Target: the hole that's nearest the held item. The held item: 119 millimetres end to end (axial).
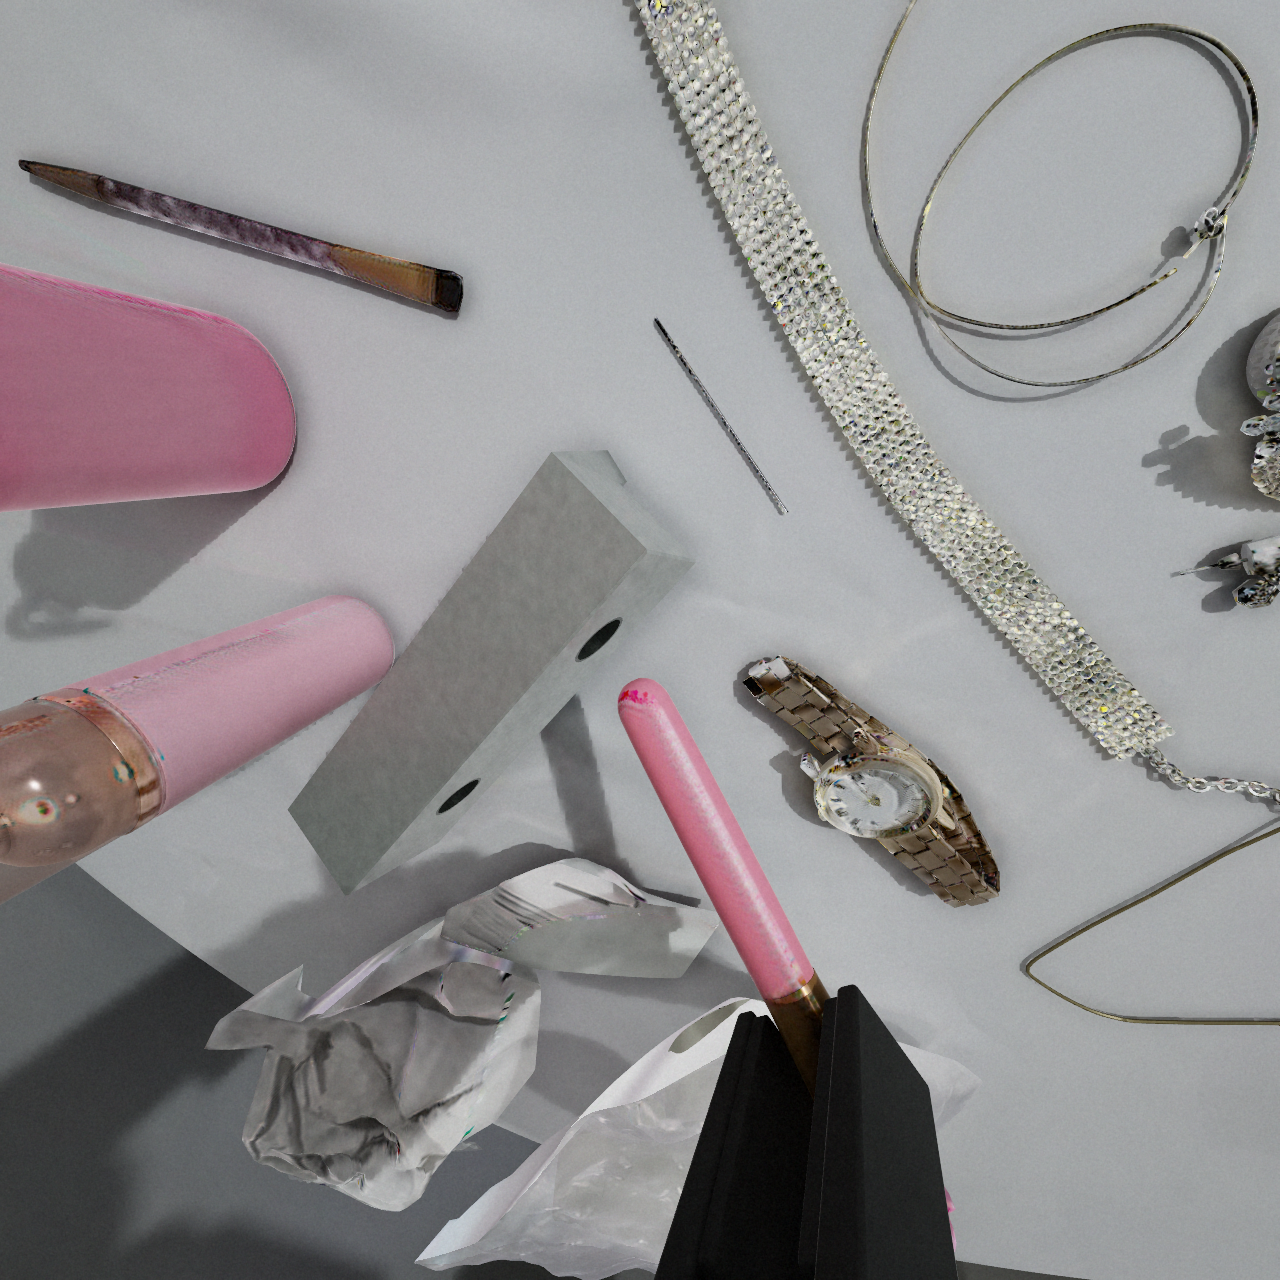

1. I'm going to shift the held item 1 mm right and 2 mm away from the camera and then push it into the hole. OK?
Not yet. Swing the held item's back end 14° right, pivoting on its leading end. Then make that move, and push it straight in.
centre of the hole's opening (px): (599, 640)
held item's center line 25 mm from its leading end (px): (682, 778)
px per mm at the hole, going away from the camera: 1.1
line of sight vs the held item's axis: 80°
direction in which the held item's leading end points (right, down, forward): [-0.47, -0.85, 0.24]
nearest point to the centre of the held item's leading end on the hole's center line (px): (634, 679)
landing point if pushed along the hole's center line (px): (594, 641)
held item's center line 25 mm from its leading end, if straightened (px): (704, 762)
